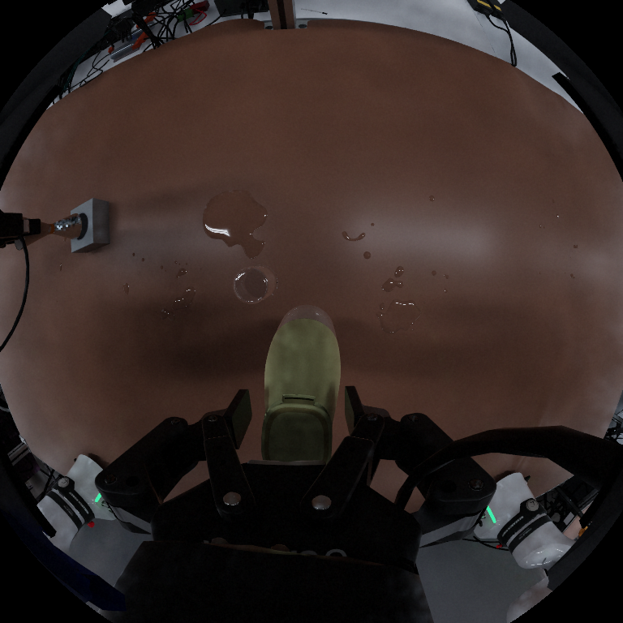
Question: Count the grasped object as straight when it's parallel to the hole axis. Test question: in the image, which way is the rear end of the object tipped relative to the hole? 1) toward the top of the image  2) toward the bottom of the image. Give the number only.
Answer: 2
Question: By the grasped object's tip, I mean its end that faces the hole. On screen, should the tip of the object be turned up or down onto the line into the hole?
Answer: down
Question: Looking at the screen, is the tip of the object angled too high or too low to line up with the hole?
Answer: Too high
